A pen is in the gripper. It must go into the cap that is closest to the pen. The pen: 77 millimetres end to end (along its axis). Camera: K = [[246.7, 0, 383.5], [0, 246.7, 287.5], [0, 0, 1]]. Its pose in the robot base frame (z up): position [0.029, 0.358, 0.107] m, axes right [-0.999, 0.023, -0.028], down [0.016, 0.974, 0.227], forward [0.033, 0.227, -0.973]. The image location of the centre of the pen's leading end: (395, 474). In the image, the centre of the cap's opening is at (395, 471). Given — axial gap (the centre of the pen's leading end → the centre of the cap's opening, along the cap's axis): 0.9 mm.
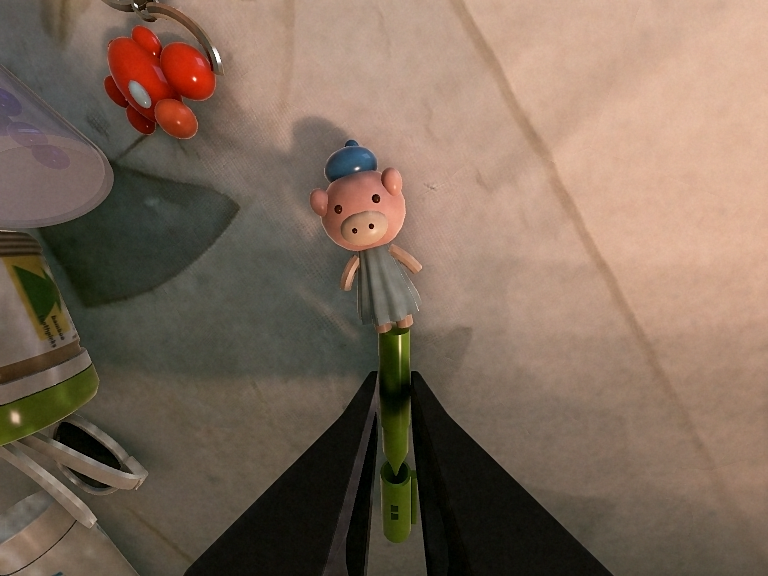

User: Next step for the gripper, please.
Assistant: It's lined up and straight, so slide it straight in.
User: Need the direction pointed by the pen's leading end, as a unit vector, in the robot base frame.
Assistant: [0.00, 1.00, -0.01]
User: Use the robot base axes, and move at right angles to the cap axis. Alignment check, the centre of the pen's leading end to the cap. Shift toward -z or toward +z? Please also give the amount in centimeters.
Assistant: -z, 0.2 cm
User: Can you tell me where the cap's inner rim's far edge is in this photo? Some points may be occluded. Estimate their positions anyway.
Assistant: (395, 460)
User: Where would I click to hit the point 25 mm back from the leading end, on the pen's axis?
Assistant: (395, 431)
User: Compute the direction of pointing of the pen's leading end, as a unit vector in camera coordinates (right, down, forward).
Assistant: [0.02, 0.97, 0.23]
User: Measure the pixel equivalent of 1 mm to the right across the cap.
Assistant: 2.0
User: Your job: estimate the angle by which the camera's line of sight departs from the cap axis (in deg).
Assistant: 40°
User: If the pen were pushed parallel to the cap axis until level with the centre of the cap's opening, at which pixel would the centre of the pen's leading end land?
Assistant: (395, 475)
